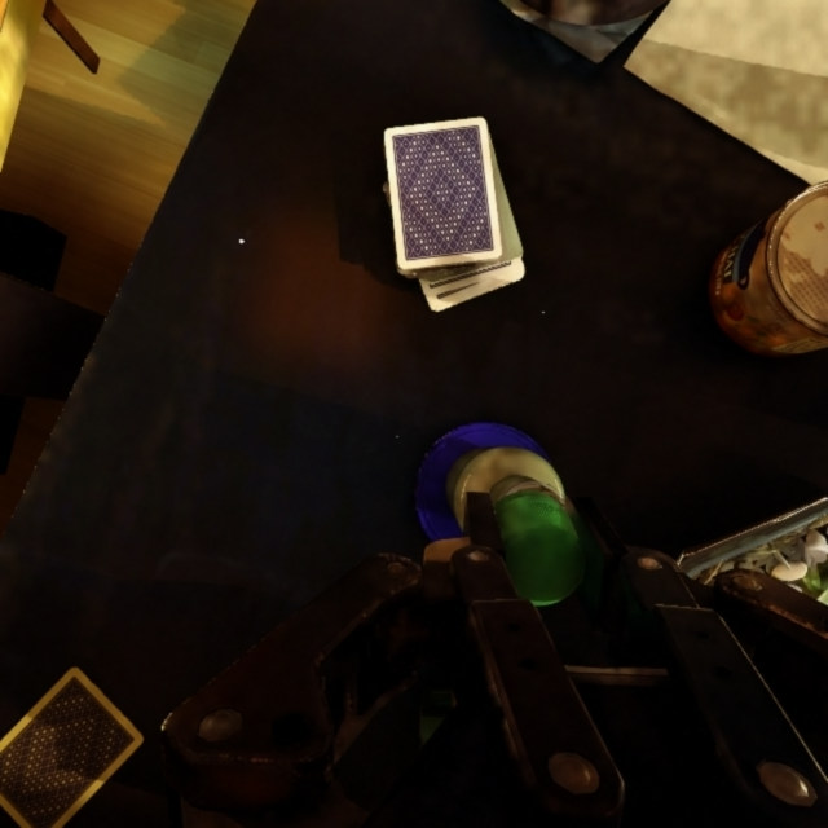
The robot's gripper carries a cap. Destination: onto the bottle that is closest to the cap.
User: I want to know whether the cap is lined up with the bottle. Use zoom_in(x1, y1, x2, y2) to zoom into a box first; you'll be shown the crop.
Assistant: zoom_in(440, 420, 620, 600)
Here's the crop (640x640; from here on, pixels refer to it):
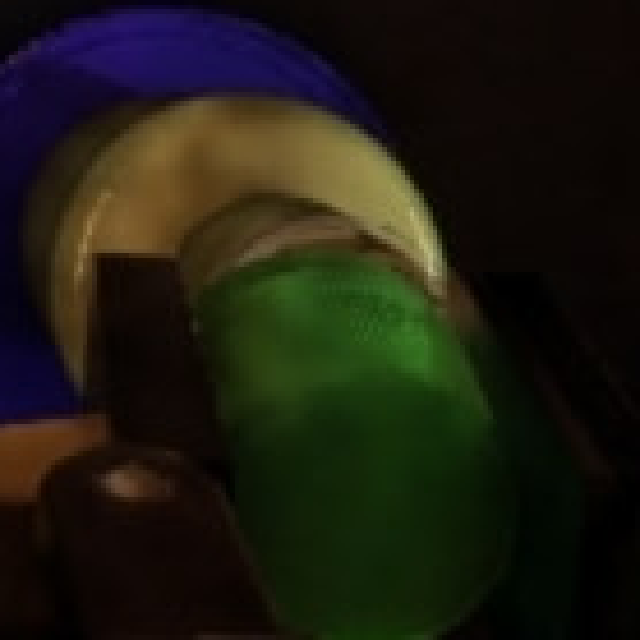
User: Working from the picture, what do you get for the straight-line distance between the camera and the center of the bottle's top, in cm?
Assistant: 17.9 cm
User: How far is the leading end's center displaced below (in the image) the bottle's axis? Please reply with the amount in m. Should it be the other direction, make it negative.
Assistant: 0.001
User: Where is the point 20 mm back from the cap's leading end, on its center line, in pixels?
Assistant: (351, 518)
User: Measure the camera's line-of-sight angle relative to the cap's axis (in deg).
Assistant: 31°
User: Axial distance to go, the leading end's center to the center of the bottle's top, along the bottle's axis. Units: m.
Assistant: Unclear when looking along the axis: about 0.000 to 0.010 m. A look from the side would settle it.
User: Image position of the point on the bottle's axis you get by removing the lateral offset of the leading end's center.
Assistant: (389, 375)
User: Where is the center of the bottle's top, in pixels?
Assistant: (370, 363)
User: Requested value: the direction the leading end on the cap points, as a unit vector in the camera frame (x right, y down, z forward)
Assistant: [0.03, -0.31, 0.95]
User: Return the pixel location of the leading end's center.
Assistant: (306, 381)
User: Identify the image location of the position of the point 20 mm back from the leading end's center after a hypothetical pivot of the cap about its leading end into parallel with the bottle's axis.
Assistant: (358, 421)
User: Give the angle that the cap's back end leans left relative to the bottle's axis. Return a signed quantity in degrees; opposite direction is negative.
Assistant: 1
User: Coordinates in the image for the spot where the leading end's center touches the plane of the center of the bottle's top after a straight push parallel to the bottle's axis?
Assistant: (290, 370)
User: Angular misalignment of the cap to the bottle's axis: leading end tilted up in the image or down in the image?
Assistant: Up
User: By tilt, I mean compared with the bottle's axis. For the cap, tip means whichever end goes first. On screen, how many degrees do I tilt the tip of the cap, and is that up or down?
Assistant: 22°, down
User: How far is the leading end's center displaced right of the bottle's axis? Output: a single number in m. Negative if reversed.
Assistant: -0.007
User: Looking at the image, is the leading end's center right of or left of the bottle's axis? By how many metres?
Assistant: Left, 0.007 m
